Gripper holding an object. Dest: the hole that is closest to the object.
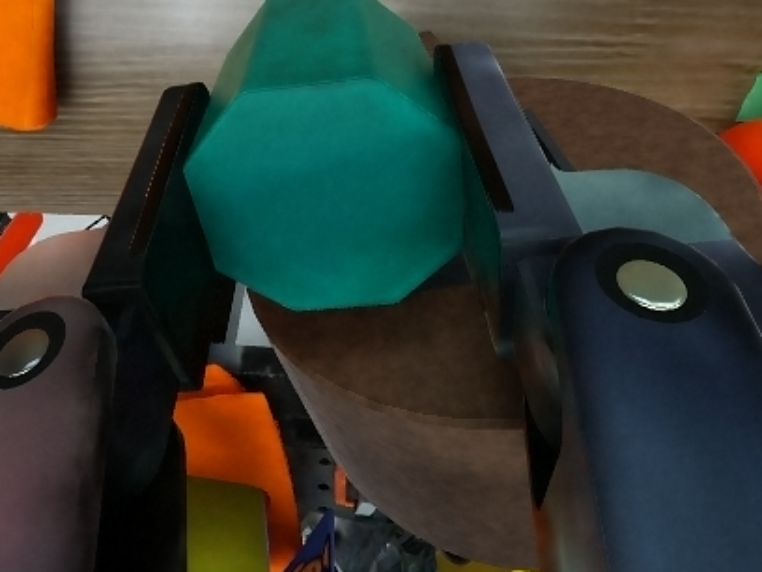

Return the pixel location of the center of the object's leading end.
[339, 218]
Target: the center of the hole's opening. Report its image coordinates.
[458, 191]
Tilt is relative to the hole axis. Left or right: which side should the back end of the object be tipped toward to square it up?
Left
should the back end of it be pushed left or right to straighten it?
left
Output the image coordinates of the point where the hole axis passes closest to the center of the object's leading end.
[447, 142]
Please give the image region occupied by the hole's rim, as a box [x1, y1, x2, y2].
[359, 115, 614, 291]
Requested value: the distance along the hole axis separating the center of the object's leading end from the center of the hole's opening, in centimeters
1.3
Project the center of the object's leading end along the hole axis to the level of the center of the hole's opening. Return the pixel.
[358, 267]
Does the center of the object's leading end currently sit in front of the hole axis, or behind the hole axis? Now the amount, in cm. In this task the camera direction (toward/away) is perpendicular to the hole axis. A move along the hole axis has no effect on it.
1.4 cm in front
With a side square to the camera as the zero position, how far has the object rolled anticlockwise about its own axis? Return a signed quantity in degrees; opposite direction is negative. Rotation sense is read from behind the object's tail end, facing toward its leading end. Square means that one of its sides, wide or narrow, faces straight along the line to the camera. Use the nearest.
-3
